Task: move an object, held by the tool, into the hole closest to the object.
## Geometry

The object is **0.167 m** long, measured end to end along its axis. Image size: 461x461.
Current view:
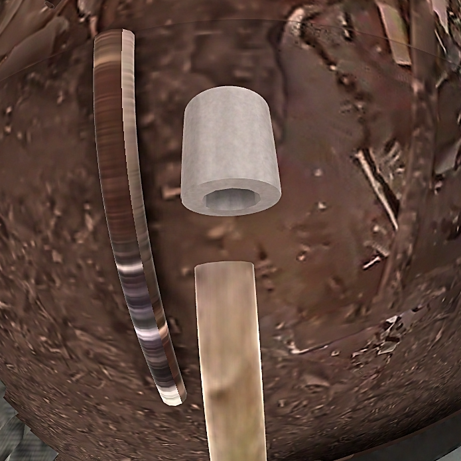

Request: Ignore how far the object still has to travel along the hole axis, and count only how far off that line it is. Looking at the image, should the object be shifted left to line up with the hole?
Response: No
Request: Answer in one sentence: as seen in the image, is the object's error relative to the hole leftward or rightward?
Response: Its error is leftward.
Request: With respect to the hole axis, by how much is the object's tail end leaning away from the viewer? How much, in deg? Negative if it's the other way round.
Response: -2
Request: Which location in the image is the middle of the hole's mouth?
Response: [231, 200]
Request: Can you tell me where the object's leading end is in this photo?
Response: [224, 266]
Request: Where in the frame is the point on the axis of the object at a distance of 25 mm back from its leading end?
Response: [229, 346]
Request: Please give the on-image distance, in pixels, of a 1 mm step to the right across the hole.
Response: 3.1
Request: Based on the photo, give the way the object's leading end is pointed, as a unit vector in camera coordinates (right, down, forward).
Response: [-0.07, -0.96, 0.27]
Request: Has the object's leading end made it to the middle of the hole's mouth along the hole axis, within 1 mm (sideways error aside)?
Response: No
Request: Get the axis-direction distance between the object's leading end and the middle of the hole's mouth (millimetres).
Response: 21.3
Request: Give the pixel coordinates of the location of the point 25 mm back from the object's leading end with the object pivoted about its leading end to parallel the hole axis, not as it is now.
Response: [228, 346]
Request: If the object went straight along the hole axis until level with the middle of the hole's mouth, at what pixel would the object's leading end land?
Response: [221, 202]
